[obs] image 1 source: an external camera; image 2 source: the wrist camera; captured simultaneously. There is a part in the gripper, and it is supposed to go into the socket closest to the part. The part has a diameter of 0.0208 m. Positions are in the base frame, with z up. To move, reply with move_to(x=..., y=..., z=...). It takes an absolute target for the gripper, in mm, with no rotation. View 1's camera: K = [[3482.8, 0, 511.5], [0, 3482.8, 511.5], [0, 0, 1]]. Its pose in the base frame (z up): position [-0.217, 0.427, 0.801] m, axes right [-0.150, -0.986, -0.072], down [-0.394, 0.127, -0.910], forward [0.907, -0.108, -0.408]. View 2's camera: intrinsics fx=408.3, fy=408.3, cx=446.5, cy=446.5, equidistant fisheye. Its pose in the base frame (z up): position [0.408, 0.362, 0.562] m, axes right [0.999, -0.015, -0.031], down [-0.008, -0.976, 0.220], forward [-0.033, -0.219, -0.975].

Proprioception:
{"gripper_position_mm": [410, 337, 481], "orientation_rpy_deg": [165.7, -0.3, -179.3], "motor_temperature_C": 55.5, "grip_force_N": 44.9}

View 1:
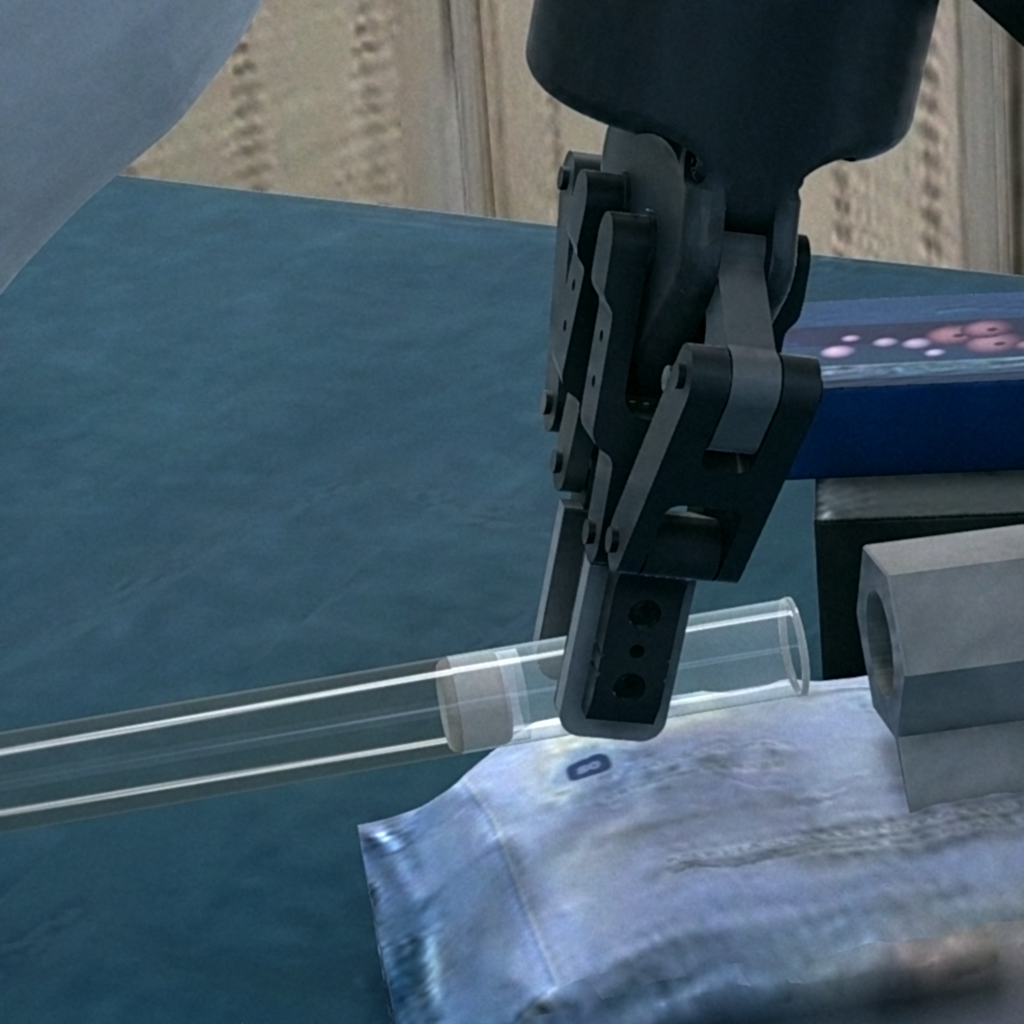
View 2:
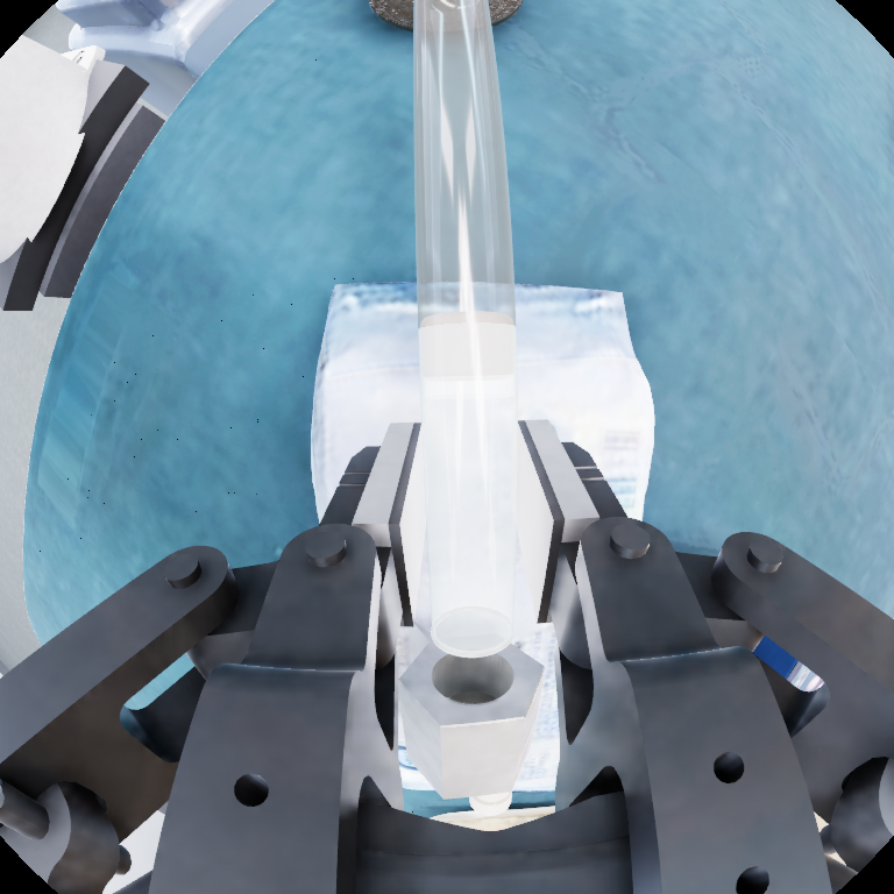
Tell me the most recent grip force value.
44.9 N

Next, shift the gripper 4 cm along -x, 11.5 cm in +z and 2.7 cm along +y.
move_to(x=370, y=364, z=596)

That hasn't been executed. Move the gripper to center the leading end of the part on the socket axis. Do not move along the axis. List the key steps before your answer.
Now at [410, 337, 481]
Move by [0, 0, -2]
x: 410 + 0 = 410
y: 337 + 0 = 337
z: 481 - 2 = 479
Answer: move_to(x=410, y=337, z=479)
